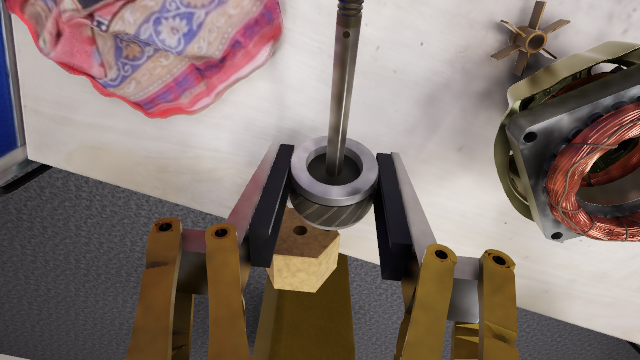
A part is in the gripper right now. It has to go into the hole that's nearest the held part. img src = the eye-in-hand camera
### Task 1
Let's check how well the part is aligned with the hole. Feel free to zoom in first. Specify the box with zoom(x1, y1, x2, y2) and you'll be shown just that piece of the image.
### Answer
zoom(260, 170, 390, 300)
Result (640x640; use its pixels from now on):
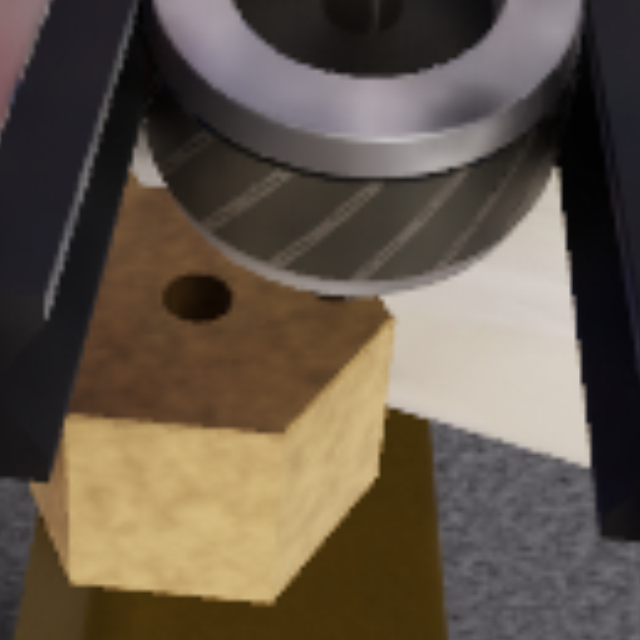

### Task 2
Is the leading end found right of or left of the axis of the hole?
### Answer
right

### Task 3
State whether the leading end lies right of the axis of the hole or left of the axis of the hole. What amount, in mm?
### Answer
17 mm right

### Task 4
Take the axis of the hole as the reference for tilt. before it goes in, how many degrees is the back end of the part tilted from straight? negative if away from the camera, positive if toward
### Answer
+15°

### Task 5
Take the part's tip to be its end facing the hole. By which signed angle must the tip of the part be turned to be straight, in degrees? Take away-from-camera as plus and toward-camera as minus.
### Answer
-15°

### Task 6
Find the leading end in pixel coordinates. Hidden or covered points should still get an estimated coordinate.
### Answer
[334, 277]

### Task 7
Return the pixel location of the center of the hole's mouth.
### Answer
[197, 297]

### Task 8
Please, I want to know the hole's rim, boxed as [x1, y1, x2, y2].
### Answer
[162, 273, 233, 322]

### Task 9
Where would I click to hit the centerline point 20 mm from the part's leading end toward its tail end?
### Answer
[344, 180]

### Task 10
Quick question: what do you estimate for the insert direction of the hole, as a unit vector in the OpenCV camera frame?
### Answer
[-0.06, 0.83, 0.55]

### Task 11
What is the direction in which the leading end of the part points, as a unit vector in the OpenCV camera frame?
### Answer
[-0.04, 0.66, 0.75]

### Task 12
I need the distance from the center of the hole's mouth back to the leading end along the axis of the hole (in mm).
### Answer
4

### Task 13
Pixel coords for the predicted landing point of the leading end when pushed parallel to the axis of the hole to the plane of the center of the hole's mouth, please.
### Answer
[332, 299]
